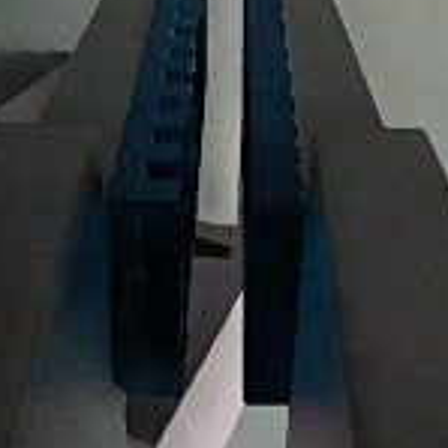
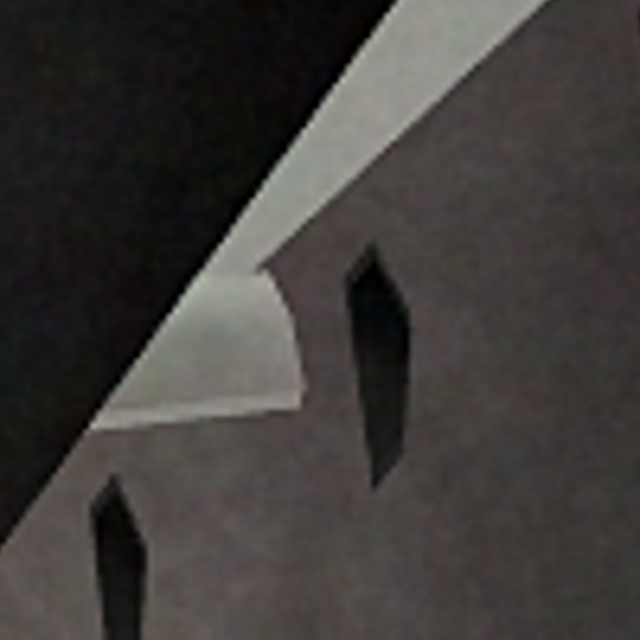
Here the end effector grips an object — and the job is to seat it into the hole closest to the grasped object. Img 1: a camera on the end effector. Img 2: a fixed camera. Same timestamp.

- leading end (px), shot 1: [216, 222]
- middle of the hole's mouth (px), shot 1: [194, 245]
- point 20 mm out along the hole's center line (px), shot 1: [220, 89]
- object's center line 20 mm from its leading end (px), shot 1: [216, 51]
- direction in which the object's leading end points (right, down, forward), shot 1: [-0.01, 0.96, 0.28]
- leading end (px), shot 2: [287, 334]
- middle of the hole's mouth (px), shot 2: [384, 355]
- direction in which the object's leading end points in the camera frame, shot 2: [0.86, -0.11, 0.49]
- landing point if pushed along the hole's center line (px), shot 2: [349, 343]
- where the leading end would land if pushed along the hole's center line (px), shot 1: [212, 240]

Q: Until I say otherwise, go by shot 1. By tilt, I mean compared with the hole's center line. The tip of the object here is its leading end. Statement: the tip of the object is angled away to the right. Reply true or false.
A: true

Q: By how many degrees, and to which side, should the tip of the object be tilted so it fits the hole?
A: 9° to the left

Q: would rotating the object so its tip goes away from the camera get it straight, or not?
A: yes

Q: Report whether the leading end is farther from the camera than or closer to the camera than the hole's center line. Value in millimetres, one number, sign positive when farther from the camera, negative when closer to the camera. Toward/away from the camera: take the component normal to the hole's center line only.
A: 1.7

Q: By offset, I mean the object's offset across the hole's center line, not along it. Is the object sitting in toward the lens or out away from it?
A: out
